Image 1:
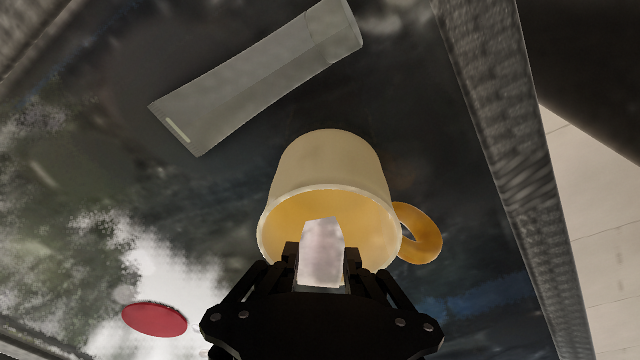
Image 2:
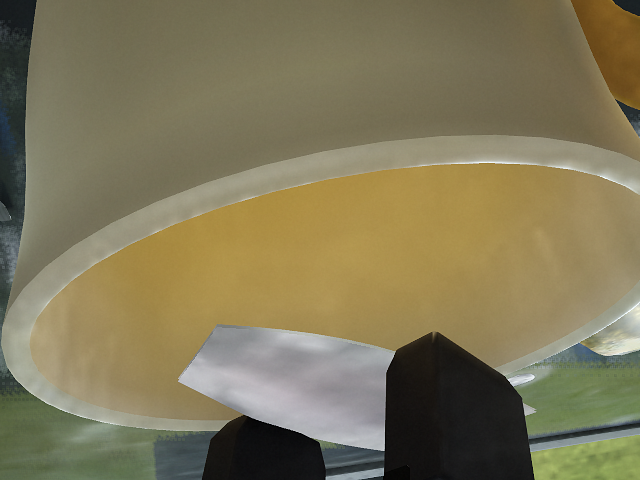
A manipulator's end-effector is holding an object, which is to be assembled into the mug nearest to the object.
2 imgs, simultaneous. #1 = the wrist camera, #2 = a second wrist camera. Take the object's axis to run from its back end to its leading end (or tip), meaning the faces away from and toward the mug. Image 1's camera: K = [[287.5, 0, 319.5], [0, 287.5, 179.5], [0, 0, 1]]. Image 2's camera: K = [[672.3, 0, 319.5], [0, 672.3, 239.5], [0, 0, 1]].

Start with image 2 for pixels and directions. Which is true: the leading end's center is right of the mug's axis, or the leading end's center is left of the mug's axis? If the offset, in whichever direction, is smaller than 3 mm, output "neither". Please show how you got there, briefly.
Leading end at [334, 376], mug at [353, 341]
Gap along the axis ≈ 4.0 mm
Pushed straight in, it lands at [329, 350]
Its miss has a component of 25.4 px left
Scale that way ≈ 6.84 px/mm
Offset = 25.4 / 6.84 = 3.7 mm
=> left
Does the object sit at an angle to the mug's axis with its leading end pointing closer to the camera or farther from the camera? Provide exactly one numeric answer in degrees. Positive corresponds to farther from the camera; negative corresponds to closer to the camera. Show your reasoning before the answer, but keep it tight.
Leading end at [334, 376]
10 mm back along its center line: [340, 445]
If it were straight, that would be at [346, 446]
The difference has a component of 1.2 px closer to the camera
At about 1.45 px/mm, that's 1.2 / 1.45 = 0.8 mm
Its back end leans asin(0.8 / 10) = 5° that way, so its leading end points farther from the camera
=> 5
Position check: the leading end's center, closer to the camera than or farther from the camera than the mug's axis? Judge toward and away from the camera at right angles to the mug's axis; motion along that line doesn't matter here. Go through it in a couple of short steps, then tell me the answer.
Image 2: leading end at [334, 376], mug at [353, 341]
Image 1: leading end at [322, 246], mug at [328, 243]
Let g be the gap along the axis, d the offset away from image 2's camera, and s the offset to the right in image 2
s ≈ -3.7 mm
In image 2 it looks 4.3 mm out along the axis: 0.95 g + 0.33 d + 0.01 s = 4.3
In image 1 it looks -3.8 mm across the axis (right is positive): -0.71 d + 0.7 s = -3.8
Solving: g = 4.0 mm, d = 1.7 mm
=> farther
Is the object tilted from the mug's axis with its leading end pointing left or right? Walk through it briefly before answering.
Leading end at [334, 376]
10 mm back along its center line: [340, 445]
If it were straight, that would be at [346, 446]
The difference has a component of 5.8 px left
At about 7.3 px/mm, that's 5.8 / 7.3 = 0.8 mm
Its back end leans asin(0.8 / 10) = 5° that way, so its leading end points right
=> right
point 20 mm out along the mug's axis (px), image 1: [328, 269]
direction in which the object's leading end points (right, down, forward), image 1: [0.03, -0.48, 0.87]
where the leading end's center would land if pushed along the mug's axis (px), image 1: [322, 241]
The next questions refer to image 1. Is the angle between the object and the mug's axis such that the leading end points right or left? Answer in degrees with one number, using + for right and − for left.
0
